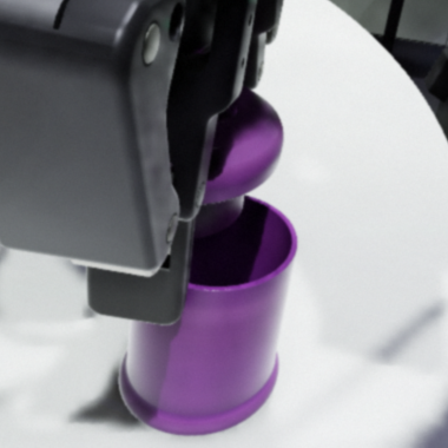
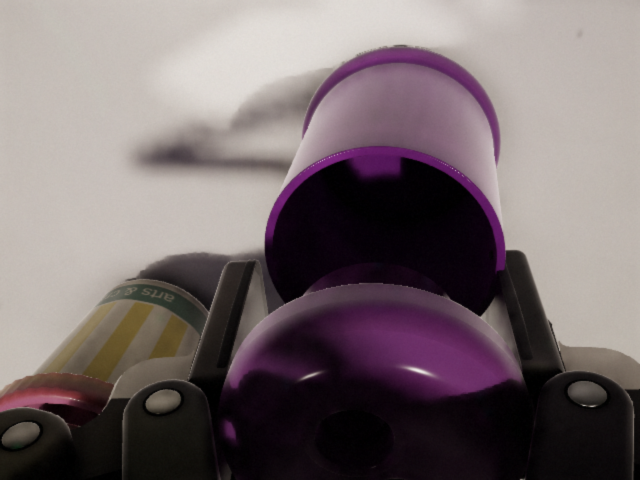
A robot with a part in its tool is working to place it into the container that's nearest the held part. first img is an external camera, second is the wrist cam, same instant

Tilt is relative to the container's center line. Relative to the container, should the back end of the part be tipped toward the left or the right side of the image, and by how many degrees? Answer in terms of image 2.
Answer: Toward the left side, 4.3 degrees

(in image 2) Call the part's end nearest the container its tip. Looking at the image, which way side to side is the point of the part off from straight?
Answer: Left

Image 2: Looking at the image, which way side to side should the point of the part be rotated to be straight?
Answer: Right

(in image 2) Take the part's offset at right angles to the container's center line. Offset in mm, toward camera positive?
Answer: -9.8 mm

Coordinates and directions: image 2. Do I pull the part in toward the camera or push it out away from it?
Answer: Pull it in toward the camera, 9.8 mm.

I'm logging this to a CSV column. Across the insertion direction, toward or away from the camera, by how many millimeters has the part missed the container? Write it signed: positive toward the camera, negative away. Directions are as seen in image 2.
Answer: -9.8
